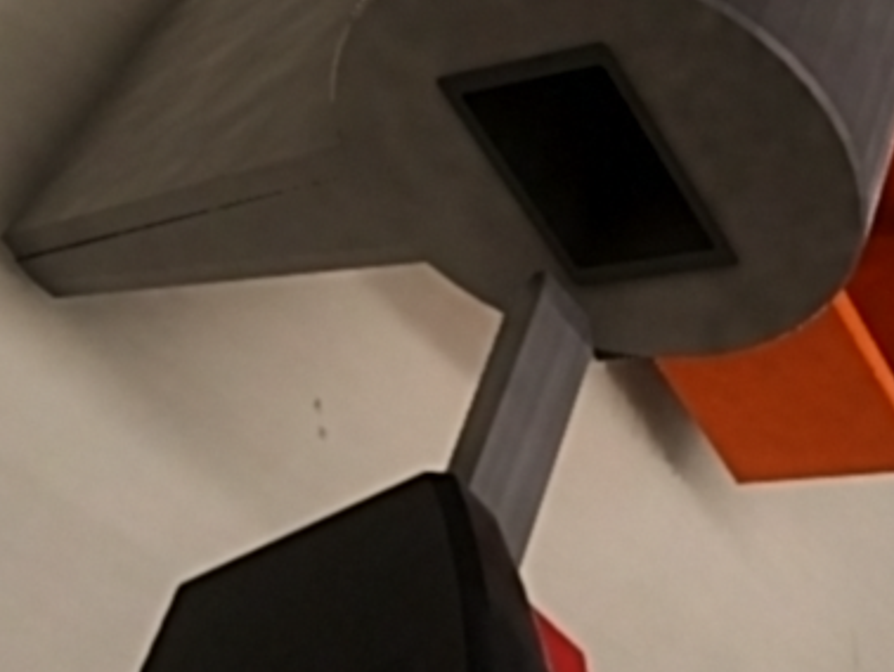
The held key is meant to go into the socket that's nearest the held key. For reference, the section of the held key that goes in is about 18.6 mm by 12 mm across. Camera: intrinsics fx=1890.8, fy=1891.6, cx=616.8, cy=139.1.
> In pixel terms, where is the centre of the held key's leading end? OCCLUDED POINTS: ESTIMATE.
(563, 293)
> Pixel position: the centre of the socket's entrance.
(589, 172)
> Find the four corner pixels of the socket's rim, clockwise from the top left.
(458, 94), (602, 63), (717, 249), (577, 269)
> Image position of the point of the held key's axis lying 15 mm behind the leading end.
(504, 459)
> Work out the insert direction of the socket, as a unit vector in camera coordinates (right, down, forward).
[0.30, -0.67, 0.68]
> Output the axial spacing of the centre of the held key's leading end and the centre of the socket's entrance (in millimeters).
12.2 mm
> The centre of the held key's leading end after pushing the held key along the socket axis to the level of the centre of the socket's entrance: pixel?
(611, 185)
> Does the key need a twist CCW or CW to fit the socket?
It needs a 2° twist CW.
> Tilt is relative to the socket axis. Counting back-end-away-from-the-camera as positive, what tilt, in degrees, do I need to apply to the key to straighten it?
-5 degrees
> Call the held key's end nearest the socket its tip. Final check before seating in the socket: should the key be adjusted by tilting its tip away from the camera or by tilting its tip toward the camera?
It should be adjusted by tilting its tip 5° away from the camera.
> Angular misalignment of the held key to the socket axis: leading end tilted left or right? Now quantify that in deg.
left, 4°
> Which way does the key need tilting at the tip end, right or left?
Right
